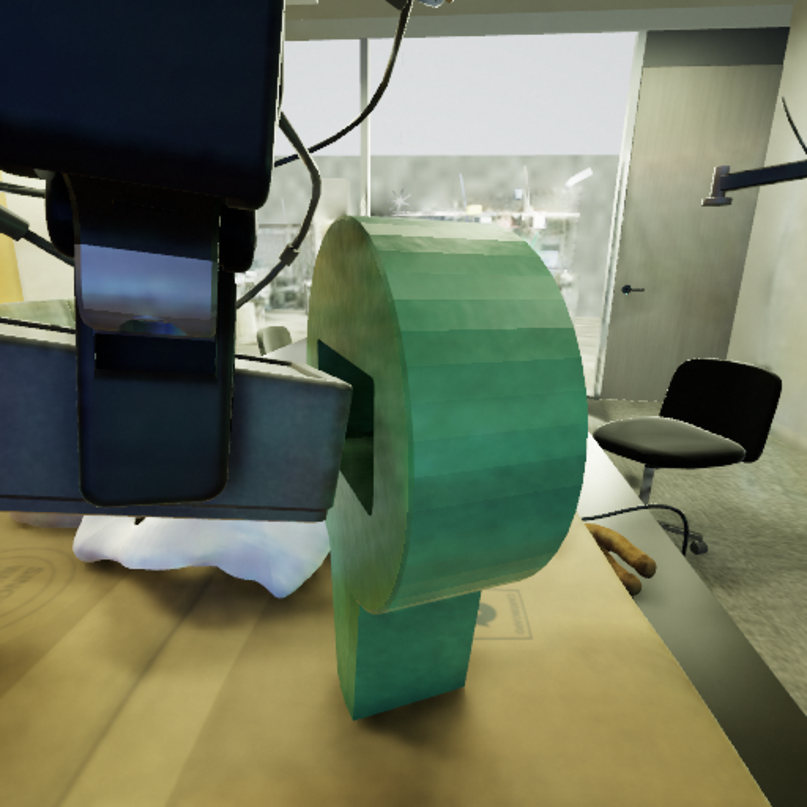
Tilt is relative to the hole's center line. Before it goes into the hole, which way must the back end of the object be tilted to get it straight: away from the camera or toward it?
The back end must be tilted 3° away from the camera.
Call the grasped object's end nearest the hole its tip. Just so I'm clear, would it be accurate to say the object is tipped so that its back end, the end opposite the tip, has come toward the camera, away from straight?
Yes
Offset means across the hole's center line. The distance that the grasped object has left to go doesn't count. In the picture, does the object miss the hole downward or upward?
It misses downward in the picture.
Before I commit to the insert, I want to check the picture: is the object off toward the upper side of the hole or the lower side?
It's off toward the lower side in the picture.
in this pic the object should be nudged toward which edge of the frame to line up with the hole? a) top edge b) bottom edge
a
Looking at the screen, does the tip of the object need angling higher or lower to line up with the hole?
Higher
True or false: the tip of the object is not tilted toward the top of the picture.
True
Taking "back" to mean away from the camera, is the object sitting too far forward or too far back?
too far forward
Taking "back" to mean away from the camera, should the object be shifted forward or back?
back
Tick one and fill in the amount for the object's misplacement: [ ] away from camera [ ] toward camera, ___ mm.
Toward camera, 6.5 mm
